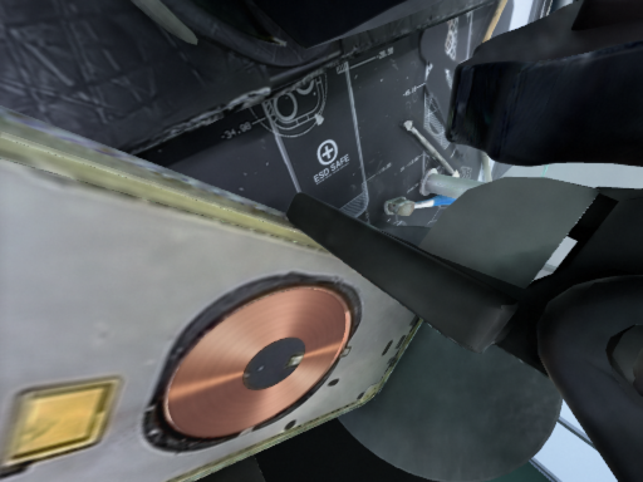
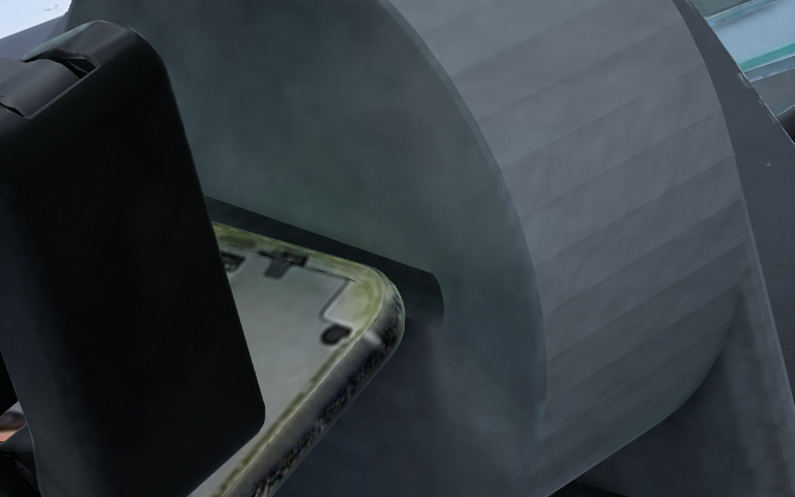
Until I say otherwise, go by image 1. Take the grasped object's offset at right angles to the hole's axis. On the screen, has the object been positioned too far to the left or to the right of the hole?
It has been positioned too far to the right.

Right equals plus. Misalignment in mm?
2.0 mm

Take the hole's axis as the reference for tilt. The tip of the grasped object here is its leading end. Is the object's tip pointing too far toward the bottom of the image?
Yes

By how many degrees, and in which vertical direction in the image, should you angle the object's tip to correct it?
6° up

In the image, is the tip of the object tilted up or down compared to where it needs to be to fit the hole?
down

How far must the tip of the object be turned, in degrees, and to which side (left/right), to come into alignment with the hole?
18 degrees, left
